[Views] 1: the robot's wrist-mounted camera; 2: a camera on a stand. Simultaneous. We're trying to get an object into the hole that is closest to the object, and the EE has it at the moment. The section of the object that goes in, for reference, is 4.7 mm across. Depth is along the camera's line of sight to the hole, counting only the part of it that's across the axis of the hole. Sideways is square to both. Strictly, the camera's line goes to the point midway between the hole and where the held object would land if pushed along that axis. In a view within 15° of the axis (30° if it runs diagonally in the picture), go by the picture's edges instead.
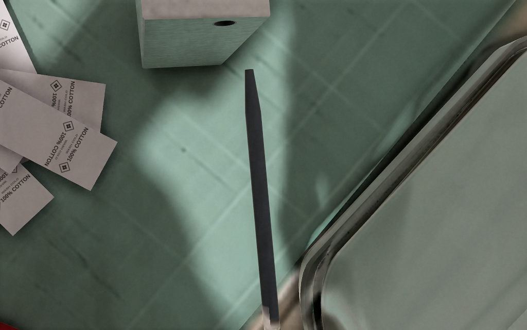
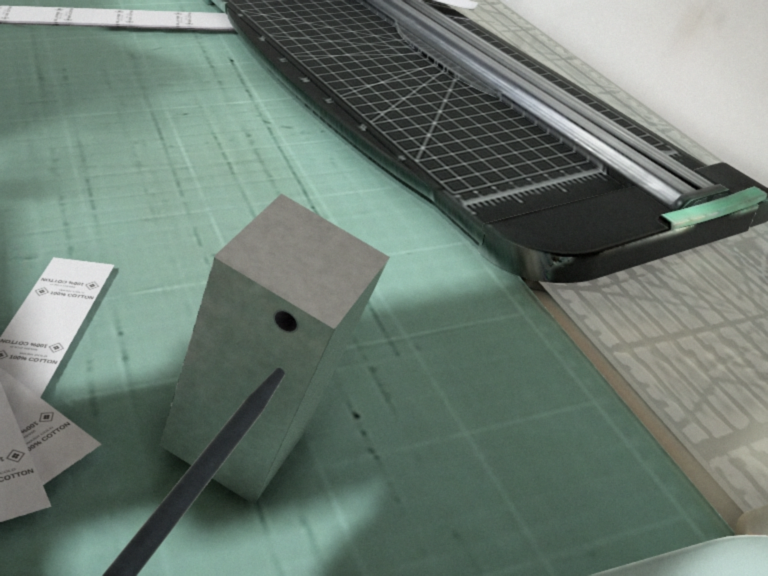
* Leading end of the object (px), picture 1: [249, 69]
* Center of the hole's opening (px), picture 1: [224, 23]
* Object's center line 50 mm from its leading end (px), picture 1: [264, 242]
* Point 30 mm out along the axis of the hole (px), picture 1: [234, 132]
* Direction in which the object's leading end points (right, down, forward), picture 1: [-0.09, -0.99, -0.07]
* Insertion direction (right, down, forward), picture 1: [-0.09, -0.99, -0.07]
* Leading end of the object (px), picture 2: [280, 372]
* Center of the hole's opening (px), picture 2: [285, 321]
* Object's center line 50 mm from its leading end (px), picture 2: [148, 539]
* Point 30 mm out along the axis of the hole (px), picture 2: [217, 401]
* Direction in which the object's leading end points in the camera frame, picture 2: [0.39, -0.53, 0.75]
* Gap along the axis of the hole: 12.6 mm
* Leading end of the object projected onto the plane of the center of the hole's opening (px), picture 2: [305, 340]
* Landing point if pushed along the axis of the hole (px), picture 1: [245, 24]
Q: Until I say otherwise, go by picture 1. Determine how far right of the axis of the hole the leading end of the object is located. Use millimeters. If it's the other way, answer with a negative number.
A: 5.6
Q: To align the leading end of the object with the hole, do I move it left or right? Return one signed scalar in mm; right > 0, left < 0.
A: -5.6
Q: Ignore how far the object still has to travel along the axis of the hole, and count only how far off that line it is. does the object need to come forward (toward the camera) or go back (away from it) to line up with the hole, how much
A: forward, 3.3 mm
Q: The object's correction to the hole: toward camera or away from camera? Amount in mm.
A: Toward camera, 3.3 mm.
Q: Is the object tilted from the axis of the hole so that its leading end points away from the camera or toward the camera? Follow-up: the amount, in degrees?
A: 0 deg
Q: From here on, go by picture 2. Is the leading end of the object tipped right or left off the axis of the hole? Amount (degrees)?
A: 0 deg
